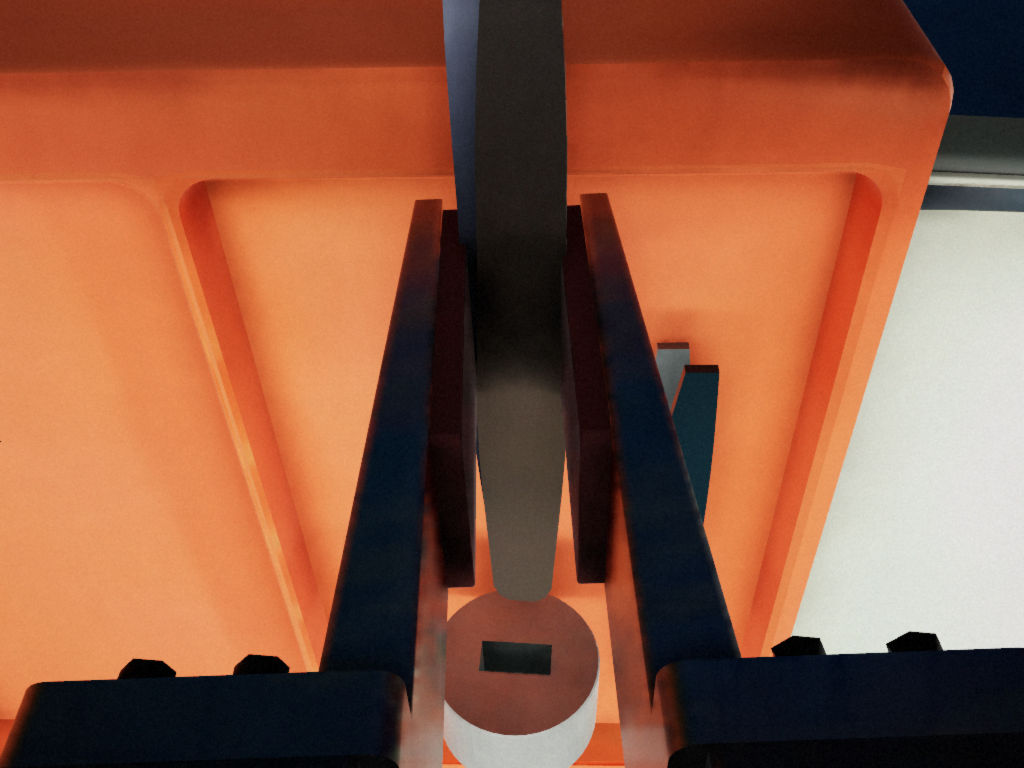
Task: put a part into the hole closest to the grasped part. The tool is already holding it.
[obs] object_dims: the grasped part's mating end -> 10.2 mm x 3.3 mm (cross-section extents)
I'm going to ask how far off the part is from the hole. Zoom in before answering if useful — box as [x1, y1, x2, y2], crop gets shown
[350, 428, 690, 768]
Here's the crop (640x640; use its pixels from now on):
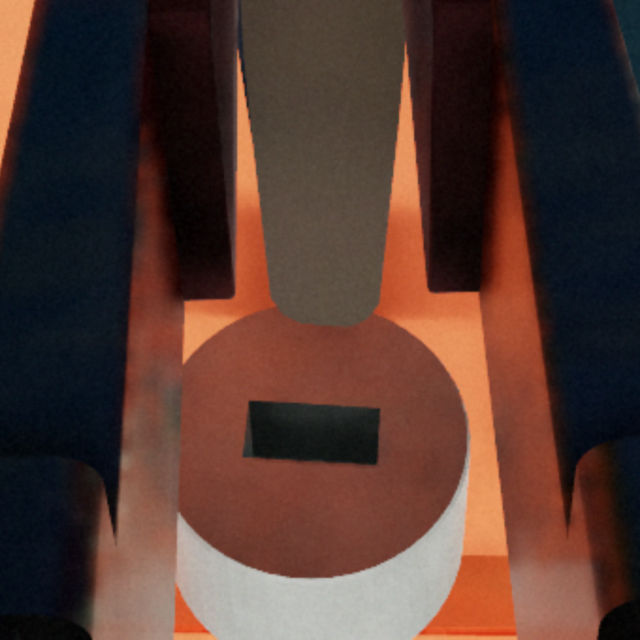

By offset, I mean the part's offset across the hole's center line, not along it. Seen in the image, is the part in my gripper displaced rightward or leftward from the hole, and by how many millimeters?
Rightward, 2 mm

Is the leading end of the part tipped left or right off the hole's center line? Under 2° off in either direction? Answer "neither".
neither

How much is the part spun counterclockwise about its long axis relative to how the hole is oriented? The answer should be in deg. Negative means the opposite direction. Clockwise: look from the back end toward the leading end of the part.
0

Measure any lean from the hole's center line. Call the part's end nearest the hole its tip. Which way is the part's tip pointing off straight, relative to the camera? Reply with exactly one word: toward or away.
away

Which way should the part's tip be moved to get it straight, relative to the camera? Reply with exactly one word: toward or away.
toward

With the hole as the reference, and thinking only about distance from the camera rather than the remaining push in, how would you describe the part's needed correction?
Further from the camera

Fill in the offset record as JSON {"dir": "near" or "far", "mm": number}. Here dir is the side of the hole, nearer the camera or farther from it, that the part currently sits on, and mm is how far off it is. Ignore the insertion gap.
{"dir": "near", "mm": 2}

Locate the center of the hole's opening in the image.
(312, 432)

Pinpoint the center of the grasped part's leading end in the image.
(326, 309)

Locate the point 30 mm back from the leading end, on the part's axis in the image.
(319, 99)

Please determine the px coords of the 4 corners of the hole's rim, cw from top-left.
(248, 400), (380, 407), (377, 465), (242, 457)

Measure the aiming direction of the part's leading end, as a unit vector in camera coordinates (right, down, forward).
[0.03, 0.71, 0.71]

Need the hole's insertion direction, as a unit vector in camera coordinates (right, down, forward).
[0.02, 0.73, 0.69]

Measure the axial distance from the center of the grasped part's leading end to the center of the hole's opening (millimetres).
23 mm

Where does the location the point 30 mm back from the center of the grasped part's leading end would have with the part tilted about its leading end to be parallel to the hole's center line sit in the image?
(321, 90)

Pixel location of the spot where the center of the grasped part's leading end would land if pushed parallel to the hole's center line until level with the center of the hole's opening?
(329, 445)
